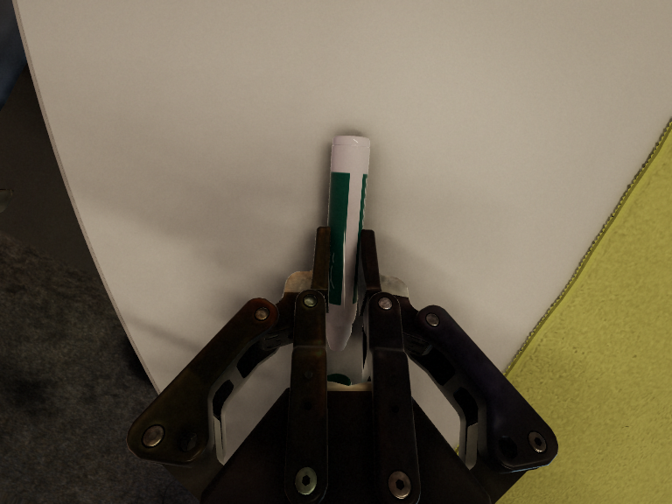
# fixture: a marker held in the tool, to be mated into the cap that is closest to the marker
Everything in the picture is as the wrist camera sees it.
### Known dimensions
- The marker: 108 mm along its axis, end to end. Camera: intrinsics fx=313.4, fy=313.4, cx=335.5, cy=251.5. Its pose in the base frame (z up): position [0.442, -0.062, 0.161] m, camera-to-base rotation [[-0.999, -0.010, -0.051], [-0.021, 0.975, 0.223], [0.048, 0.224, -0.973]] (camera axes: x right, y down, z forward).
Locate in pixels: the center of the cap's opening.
(336, 381)
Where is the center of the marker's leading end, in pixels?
(336, 347)
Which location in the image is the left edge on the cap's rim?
(323, 381)
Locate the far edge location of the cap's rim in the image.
(336, 373)
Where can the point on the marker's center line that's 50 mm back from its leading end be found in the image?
(343, 259)
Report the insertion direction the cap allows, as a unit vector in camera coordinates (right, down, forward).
[0.00, 0.97, 0.22]
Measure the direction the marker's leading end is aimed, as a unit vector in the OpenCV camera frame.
[-0.06, 0.97, 0.24]
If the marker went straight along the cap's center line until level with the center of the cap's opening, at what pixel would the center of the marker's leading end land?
(336, 380)
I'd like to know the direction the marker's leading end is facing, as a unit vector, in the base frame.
[0.04, 1.00, -0.02]
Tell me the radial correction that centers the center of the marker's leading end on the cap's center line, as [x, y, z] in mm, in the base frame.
[0.2, 0.0, 1.6]
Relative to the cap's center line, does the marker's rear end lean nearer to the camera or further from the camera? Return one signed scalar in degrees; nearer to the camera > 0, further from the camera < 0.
1
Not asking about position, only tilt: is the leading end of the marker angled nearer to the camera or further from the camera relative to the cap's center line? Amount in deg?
Further, 1 degree
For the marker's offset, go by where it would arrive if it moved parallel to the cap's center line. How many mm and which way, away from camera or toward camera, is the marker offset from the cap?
1.6 mm away from the camera.
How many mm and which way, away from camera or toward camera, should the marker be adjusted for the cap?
1.6 mm toward the camera.
